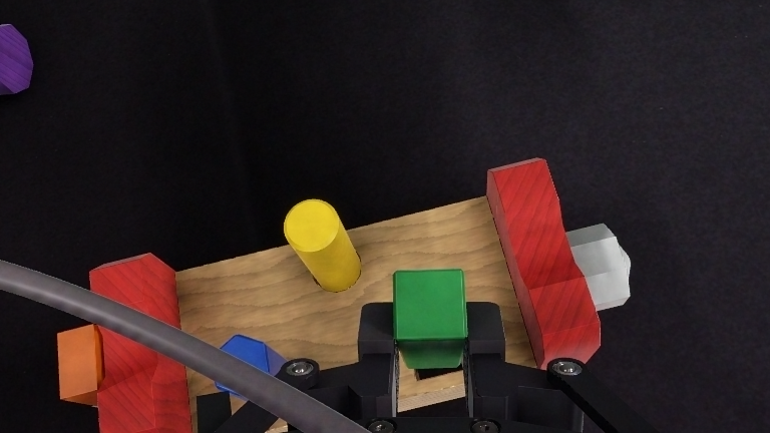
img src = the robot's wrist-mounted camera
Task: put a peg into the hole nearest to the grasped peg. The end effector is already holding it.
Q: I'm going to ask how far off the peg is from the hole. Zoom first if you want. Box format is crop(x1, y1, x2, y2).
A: crop(370, 250, 520, 400)
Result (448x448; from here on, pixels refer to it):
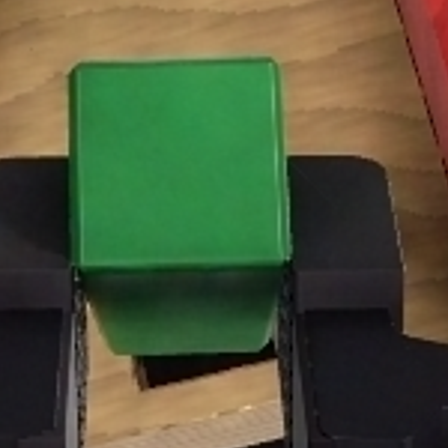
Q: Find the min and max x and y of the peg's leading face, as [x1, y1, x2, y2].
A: [101, 189, 269, 356]
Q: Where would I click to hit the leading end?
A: (184, 272)
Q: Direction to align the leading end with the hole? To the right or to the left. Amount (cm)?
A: Left, 0.03 cm
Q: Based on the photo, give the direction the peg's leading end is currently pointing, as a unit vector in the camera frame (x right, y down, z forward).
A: [0.07, 0.31, 0.95]
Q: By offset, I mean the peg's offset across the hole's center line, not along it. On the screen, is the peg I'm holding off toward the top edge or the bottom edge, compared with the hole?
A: bottom
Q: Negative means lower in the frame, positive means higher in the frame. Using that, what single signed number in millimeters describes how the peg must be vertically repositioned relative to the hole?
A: +2.0 mm
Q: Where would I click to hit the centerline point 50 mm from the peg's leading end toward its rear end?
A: (177, 171)
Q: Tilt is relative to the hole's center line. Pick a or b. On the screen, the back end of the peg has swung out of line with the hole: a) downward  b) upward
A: a
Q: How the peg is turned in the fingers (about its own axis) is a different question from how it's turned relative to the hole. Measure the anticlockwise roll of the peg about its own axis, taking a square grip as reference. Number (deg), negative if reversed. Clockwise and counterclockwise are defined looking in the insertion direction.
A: 1
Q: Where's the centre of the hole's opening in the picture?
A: (194, 300)
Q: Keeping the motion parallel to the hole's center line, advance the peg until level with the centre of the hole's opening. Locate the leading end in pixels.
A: (197, 319)
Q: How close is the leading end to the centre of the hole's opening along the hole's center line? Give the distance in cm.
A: Unclear when looking along the axis: probably 0.70 to 3.10 cm. A side view would settle it.
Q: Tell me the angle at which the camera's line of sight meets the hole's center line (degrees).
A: 11 degrees
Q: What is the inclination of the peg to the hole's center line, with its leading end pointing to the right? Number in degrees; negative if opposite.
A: -3
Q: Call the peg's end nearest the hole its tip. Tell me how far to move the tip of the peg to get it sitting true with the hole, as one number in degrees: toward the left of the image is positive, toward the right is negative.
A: -3°
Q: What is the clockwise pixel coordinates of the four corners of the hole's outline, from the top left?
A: (104, 245), (248, 210), (286, 356), (138, 391)
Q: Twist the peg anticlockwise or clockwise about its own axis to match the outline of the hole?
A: Anticlockwise
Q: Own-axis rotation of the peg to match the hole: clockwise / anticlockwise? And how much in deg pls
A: Anticlockwise, 12 degrees
